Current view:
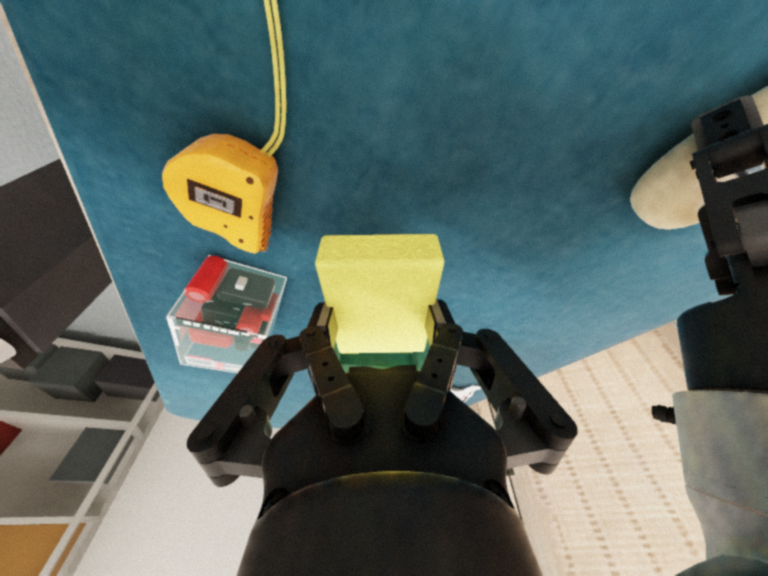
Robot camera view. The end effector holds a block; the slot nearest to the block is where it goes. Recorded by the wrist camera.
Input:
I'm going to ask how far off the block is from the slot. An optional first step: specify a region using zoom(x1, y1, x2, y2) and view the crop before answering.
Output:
zoom(260, 180, 490, 410)
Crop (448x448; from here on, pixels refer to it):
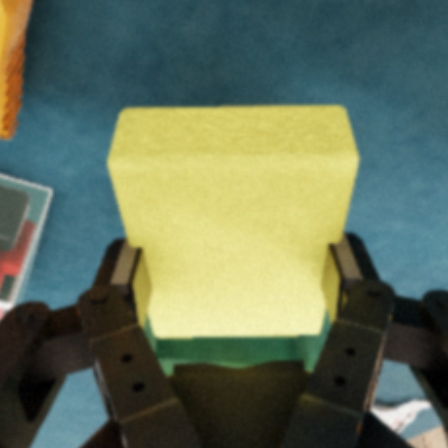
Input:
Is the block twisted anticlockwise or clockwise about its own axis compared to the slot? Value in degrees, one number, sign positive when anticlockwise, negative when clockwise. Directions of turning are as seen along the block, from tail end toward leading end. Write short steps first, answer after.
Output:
Across its leading end, its midline runs from (157, 312) to (316, 309)
Matched to the slot, that would run from (157, 312) to (316, 310)
So it's rolled about 0°
Answer: 0
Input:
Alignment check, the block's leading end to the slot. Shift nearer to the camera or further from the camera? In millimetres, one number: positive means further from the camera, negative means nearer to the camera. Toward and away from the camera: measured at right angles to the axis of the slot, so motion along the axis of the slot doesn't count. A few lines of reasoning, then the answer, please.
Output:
Leading end at (237, 311), slot at (233, 334)
Gap along the axis ≈ 25.0 mm
Pushed straight in, it lands at (228, 337)
Its miss has a component of 4.8 px nearer to the camera
Scale that way ≈ 1.91 px/mm
Offset = 4.8 / 1.91 = 2.5 mm
Answer: 2.5
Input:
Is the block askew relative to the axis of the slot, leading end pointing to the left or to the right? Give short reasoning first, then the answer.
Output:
Leading end at (237, 311)
50 mm back along its center line: (235, 236)
If it were straight, that would be at (258, 240)
The difference has a component of 23.1 px to the left
At about 2.77 px/mm, that's 23.1 / 2.77 = 8.3 mm
Its tail end leans asin(8.3 / 50) = 10° that way, so its leading end points to the right
Answer: Right
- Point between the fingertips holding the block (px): (235, 245)
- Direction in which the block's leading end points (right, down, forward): [0.00, 0.69, 0.73]
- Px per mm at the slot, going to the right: 2.1
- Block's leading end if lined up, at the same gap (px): (241, 307)
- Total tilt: 10°
